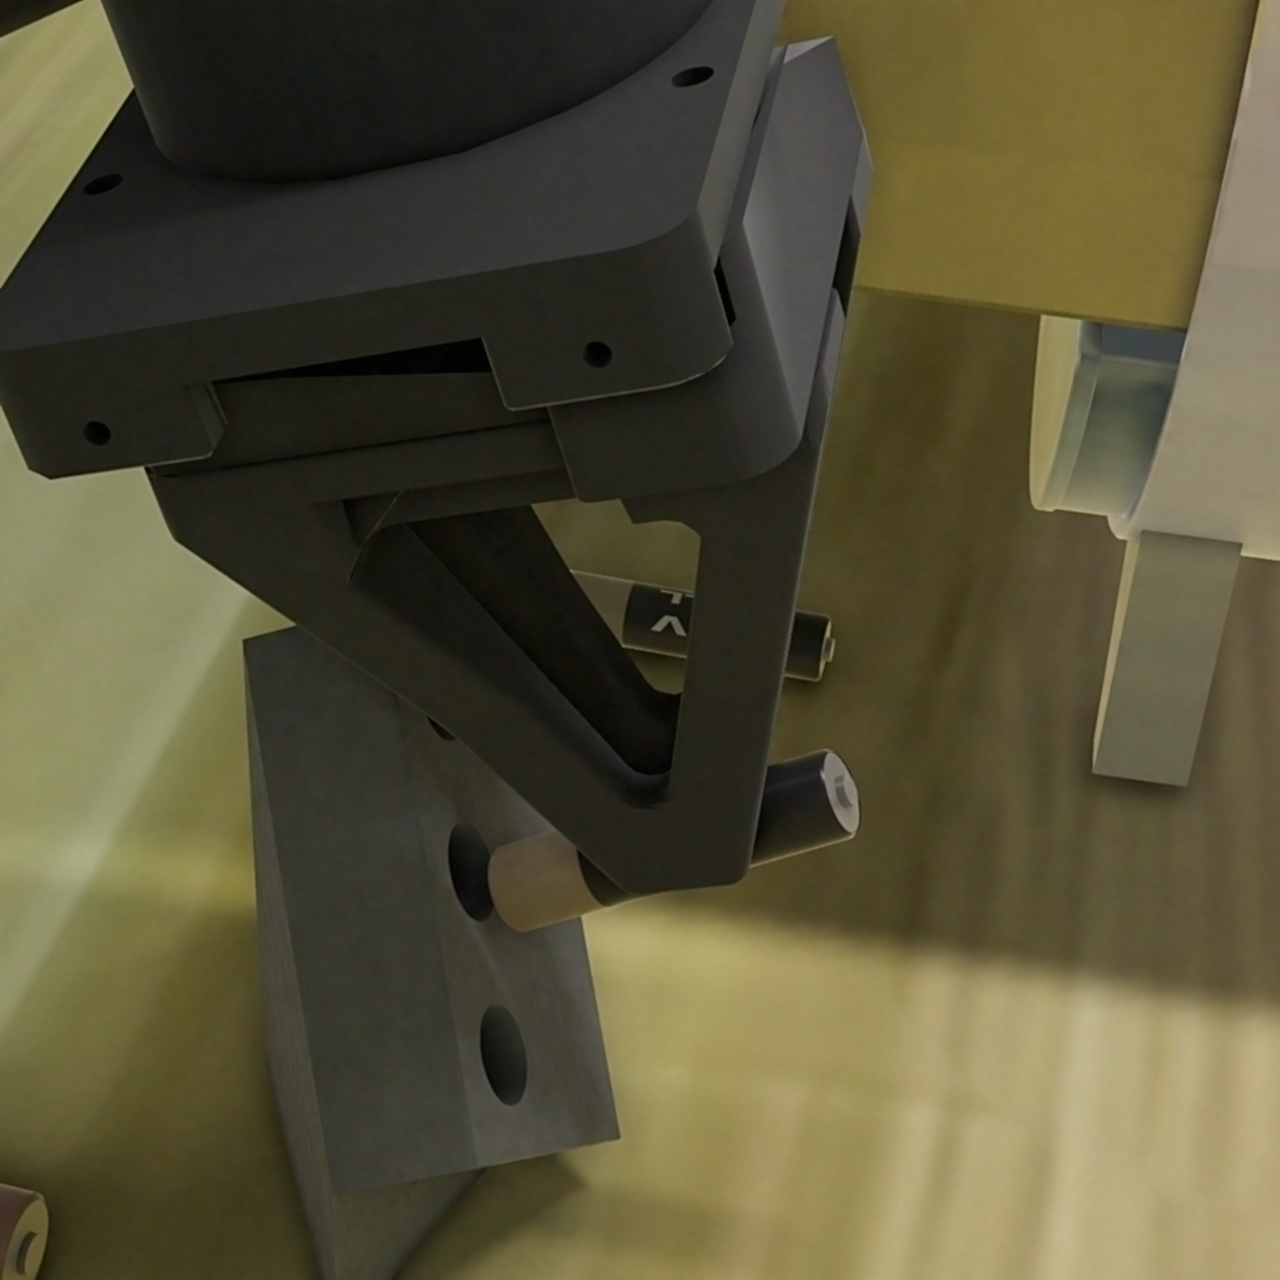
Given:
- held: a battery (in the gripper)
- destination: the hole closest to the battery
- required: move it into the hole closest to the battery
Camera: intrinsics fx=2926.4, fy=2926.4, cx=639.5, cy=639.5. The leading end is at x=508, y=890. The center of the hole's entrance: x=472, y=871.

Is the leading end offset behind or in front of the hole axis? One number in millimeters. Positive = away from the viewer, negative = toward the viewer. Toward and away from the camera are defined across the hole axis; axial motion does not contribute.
+1.9

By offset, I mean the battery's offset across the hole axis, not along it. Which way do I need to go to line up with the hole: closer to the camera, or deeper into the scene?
Closer to the camera.

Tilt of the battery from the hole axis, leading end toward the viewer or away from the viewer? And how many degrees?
2° away

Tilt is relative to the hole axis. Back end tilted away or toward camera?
toward

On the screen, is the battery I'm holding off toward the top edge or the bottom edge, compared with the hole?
bottom

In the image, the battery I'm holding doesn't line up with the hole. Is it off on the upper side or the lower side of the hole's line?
lower

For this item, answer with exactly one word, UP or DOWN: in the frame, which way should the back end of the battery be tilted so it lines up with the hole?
DOWN
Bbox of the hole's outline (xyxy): [447, 821, 495, 921]
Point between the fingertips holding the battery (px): x=695, y=850
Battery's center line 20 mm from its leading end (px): x=658, y=846
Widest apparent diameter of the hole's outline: 103 px
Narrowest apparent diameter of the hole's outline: 44 px
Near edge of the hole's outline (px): x=450, y=876
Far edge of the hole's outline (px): x=493, y=867
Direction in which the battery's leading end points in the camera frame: [-0.87, 0.28, 0.39]
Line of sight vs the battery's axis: 63°
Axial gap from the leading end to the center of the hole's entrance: 3.2 mm
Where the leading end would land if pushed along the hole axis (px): x=484, y=895
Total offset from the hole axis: 3.6 mm
